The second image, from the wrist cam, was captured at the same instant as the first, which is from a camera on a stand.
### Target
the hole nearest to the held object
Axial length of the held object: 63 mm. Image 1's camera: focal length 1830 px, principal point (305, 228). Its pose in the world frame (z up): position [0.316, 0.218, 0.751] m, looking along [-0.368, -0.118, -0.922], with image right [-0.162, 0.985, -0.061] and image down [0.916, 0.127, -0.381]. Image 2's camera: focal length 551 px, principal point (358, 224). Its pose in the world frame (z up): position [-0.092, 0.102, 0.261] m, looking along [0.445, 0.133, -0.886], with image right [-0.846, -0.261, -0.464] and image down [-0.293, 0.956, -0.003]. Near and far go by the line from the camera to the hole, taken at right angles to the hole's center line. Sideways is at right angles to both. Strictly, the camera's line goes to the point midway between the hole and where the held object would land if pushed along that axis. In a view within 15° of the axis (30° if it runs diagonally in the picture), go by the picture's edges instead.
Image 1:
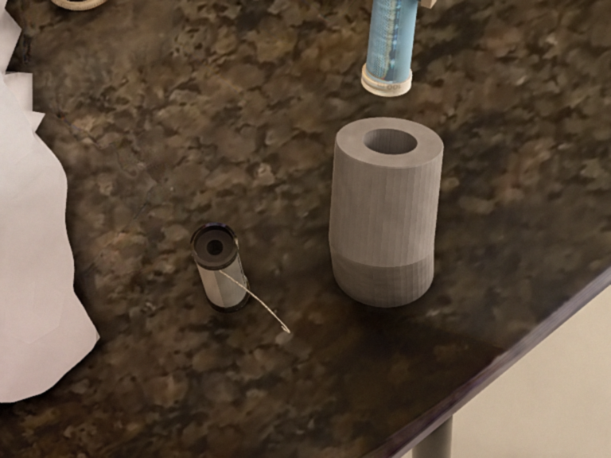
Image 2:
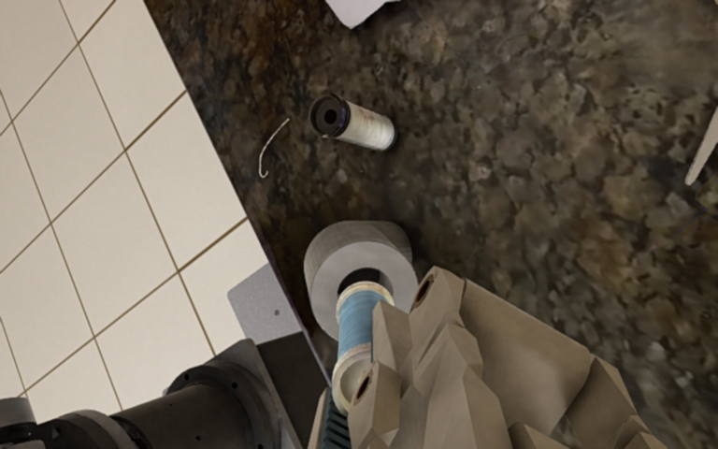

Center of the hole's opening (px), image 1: (389, 141)
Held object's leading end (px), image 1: (385, 83)
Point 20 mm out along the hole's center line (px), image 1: (393, 98)
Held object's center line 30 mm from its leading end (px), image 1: (392, 20)
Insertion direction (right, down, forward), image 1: [-0.05, 0.86, 0.50]
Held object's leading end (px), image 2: (365, 307)
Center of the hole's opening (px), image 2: (365, 294)
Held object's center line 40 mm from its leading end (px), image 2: (369, 354)
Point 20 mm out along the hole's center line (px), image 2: (374, 310)
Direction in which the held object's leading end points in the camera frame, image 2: [-0.02, -0.18, 0.98]
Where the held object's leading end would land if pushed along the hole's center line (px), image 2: (353, 284)
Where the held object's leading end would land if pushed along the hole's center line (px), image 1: (380, 146)
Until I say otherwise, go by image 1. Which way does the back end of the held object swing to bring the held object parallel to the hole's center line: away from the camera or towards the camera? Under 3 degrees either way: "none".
Away
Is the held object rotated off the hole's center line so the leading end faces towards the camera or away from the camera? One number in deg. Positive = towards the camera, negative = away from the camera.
-8
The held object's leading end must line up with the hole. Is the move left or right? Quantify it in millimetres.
Right, 3.5 mm
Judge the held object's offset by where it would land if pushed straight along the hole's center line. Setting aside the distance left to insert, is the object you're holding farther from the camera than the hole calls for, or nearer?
Nearer
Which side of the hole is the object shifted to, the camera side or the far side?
The camera side, 5.6 mm.
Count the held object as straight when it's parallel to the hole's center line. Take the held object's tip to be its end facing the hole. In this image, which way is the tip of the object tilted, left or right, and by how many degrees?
Left, 2 degrees
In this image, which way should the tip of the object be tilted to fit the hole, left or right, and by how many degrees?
Right, 2 degrees
